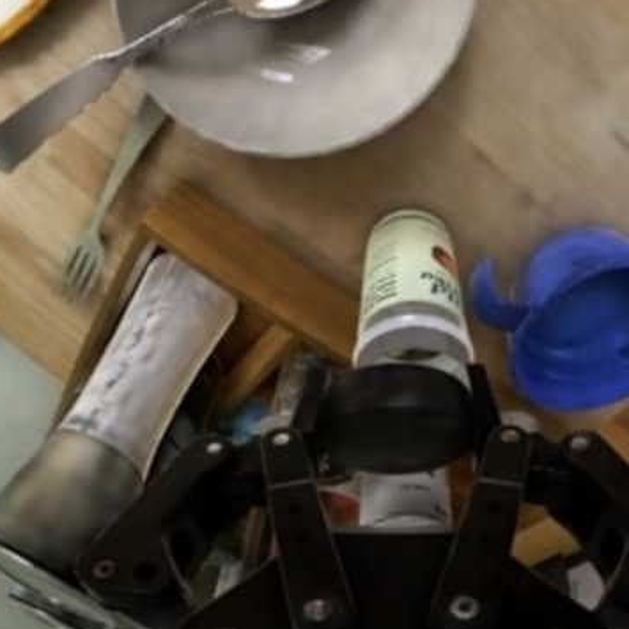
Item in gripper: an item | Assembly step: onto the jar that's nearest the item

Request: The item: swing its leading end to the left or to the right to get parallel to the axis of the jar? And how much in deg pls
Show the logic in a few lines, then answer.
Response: Leading end at (396, 406)
10 mm back along its center line: (396, 431)
If it were straight, that would be at (396, 428)
The difference has a component of 0.2 px to the right
At about 3.07 px/mm, that's 0.2 / 3.07 = 0.1 mm
Its tail end leans asin(0.1 / 10) = 1° that way, so its leading end points to the left
Final answer: 1° right
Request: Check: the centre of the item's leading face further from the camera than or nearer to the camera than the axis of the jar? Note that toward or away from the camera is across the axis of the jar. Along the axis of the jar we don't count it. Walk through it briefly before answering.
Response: Leading end at (396, 406), jar at (414, 390)
Gap along the axis ≈ 13.5 mm
Pushed straight on, it lands at (396, 378)
Its miss has a component of 12.1 px nearer to the camera
Scale that way ≈ 1.84 px/mm
Offset = 12.1 / 1.84 = 6.6 mm
Final answer: nearer
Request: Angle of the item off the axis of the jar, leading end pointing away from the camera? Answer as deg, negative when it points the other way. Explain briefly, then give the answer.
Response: If it were straight, the item would be seen about 49° from end-on
It's seen about 59° from end-on
Its tail end leans 59 - 49 = 10° further from the camera, so its leading end points nearer to the camera
Final answer: -10
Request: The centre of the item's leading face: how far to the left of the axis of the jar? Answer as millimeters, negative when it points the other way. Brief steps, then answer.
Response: Leading end at (396, 406), jar at (414, 390)
Gap along the axis ≈ 13.5 mm
Pushed straight on, it lands at (396, 378)
Its miss has a component of 17.7 px to the left
Scale that way ≈ 2.74 px/mm
Offset = 17.7 / 2.74 = 6.5 mm
Final answer: 6.5
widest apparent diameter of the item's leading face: 149 px
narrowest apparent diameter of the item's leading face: 78 px
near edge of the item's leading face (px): (394, 362)
